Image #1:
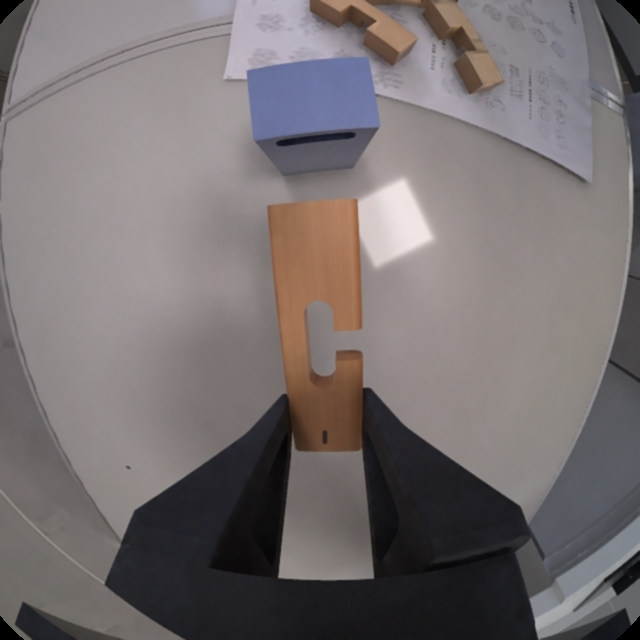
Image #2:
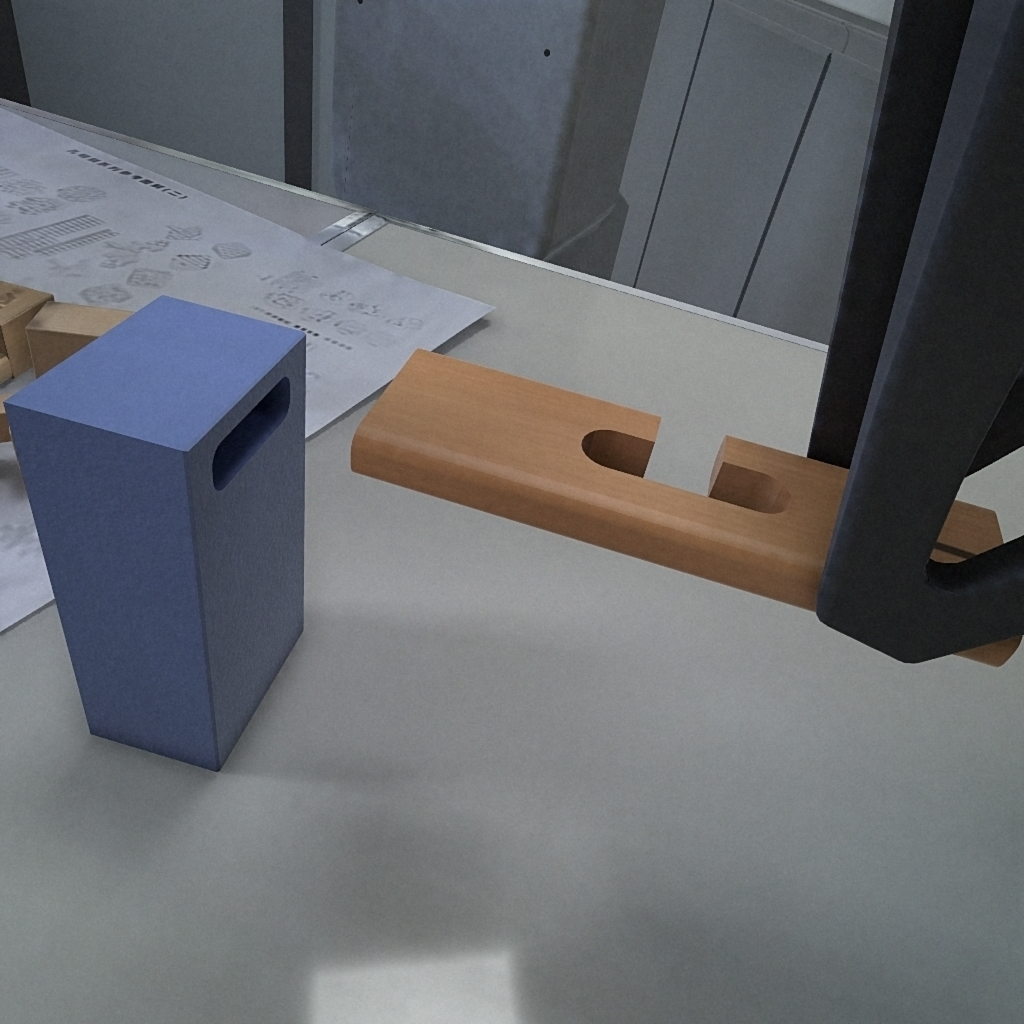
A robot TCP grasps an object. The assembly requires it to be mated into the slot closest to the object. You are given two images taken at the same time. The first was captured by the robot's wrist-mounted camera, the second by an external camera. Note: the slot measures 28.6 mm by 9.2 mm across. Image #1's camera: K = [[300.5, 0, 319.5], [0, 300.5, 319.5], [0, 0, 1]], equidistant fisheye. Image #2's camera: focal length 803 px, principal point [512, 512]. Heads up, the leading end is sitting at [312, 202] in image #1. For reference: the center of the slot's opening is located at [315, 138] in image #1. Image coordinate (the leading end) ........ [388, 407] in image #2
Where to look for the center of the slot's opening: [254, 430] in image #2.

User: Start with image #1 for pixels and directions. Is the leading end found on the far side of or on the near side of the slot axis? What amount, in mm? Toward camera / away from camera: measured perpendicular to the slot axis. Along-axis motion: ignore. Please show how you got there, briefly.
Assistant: Image #1: leading end at [312, 202], slot at [315, 138]
Image #2: leading end at [388, 407], slot at [254, 430]
Let g be the gap along the axis, d the offset away from image #1's camera, and s the offset to the right in image #1
s ≈ -3.9 mm
In image #1 it looks 19.5 mm out along the axis: 0.96 g + 0.28 d + 0.01 s = 19.5
In image #2 it looks -9.0 mm across the axis (down is positive): 0.79 d - 0.61 s = -9.0
Solving: g = 24.6 mm, d = -14.4 mm
Answer: near side, 14.4 mm
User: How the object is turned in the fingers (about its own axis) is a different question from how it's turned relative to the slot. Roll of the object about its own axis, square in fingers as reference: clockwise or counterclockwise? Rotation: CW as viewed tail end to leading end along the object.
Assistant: counterclockwise
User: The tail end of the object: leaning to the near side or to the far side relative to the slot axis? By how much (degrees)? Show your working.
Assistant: Leading end at [312, 202]
50 mm back along its center line: [322, 352]
If it were straight, that would be at [330, 351]
The difference has a component of 0.5 px to the near side
At about 1.2 px/mm, that's 0.5 / 1.2 = 0.4 mm
Its tail end leans asin(0.4 / 50) = 0° that way
Answer: 0°
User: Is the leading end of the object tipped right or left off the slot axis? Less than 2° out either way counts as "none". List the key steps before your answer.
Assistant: Leading end at [312, 202]
50 mm back along its center line: [322, 352]
If it were straight, that would be at [330, 351]
The difference has a component of 8.1 px left
At about 2.9 px/mm, that's 8.1 / 2.9 = 2.8 mm
Its tail end leans asin(2.8 / 50) = 3° that way, so its leading end points right
Answer: right
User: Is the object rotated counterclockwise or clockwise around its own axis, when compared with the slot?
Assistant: counterclockwise
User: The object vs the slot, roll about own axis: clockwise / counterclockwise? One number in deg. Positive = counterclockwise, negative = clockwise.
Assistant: +5
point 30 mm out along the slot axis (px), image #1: [326, 218]
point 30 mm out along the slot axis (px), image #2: [421, 475]
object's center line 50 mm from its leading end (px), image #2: [703, 499]
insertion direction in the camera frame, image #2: [-0.96, -0.26, 0.07]
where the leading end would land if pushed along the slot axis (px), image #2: [239, 367]
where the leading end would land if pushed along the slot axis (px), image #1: [302, 128]
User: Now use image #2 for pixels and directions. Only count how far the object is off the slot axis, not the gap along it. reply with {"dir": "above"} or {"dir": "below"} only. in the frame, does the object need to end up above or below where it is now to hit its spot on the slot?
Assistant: {"dir": "below"}
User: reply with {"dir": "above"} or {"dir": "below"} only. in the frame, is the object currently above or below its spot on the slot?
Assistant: {"dir": "above"}
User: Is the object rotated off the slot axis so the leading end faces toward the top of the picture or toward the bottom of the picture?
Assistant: up
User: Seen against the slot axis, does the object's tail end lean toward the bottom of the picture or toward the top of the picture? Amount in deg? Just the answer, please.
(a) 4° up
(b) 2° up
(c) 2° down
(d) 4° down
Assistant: c
